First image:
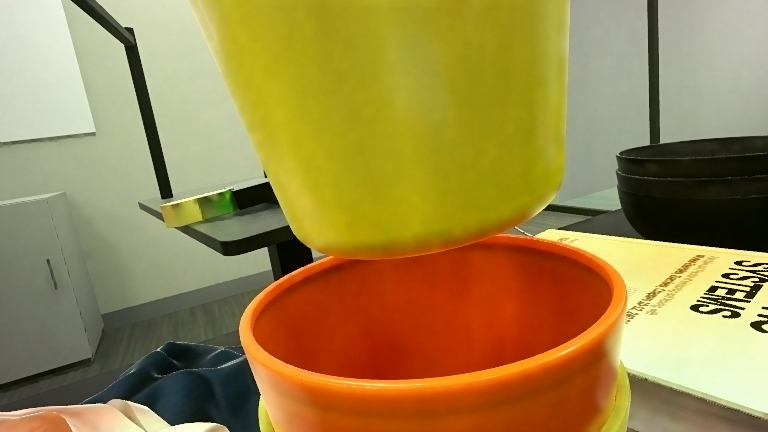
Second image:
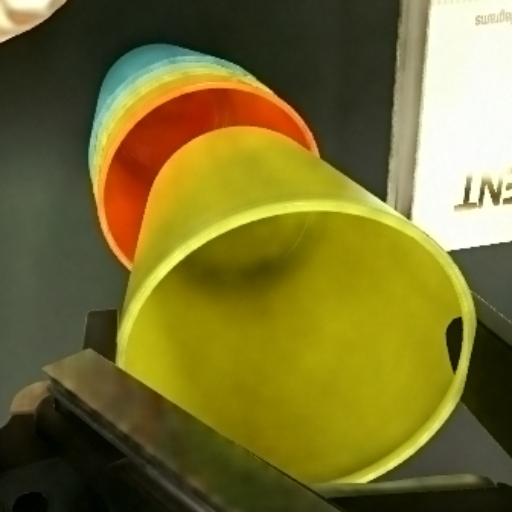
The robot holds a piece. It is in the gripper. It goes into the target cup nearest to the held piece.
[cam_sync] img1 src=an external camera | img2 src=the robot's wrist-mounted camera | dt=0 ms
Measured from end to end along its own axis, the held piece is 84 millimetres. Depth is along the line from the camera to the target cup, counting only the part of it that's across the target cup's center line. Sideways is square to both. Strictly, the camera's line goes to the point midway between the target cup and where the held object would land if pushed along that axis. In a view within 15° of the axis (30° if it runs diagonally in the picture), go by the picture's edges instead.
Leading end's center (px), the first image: (426, 216)
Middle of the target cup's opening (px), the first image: (422, 281)
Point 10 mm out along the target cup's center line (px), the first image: (417, 236)
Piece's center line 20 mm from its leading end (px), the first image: (407, 125)
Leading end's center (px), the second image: (235, 206)
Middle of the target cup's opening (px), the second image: (212, 195)
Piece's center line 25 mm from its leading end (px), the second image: (248, 242)
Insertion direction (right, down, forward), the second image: [-0.17, -0.40, 0.90]
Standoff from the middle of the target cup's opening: 13 mm
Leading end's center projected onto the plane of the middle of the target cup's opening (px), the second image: (224, 190)
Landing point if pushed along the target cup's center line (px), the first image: (433, 274)
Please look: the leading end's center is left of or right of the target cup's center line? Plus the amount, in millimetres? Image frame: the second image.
4 mm right
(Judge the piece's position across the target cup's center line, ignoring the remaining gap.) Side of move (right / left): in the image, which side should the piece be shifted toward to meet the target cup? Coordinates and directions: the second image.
Left
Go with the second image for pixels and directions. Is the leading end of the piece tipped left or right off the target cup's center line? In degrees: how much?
5.2° right
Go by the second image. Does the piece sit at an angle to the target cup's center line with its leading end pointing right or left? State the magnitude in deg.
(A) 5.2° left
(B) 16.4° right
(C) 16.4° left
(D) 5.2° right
D
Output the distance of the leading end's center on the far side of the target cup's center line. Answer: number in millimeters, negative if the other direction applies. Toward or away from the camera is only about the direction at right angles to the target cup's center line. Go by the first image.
4
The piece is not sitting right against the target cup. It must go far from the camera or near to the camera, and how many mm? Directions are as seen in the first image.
Near to the camera, by 4 mm.
